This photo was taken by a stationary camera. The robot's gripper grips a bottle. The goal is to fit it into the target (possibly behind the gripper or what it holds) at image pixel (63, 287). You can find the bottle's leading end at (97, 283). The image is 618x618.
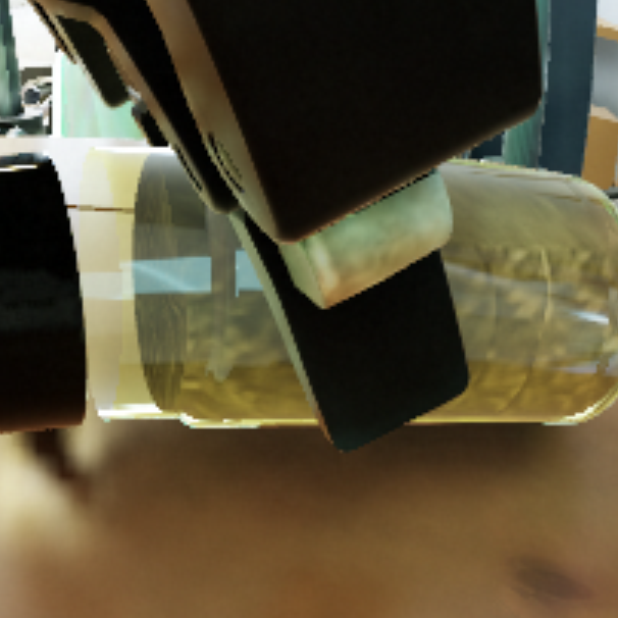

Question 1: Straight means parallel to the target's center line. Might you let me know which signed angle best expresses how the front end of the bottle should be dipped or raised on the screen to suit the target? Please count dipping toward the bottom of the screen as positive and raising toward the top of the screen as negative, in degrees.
+4°
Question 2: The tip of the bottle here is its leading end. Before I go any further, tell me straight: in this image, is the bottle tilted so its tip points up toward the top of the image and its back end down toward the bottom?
Yes
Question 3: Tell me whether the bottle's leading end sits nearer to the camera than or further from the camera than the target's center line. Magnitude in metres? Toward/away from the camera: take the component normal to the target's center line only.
Can't tell exactly from this view: somewhere between 0.0170 m nearer and 0.0010 m further. A closer look or another angle would help.
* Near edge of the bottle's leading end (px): (121, 280)
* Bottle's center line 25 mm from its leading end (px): (259, 282)
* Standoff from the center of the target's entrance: 0.0038 m
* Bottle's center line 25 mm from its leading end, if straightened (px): (258, 269)
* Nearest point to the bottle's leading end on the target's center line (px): (86, 285)
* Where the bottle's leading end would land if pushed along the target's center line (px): (71, 285)
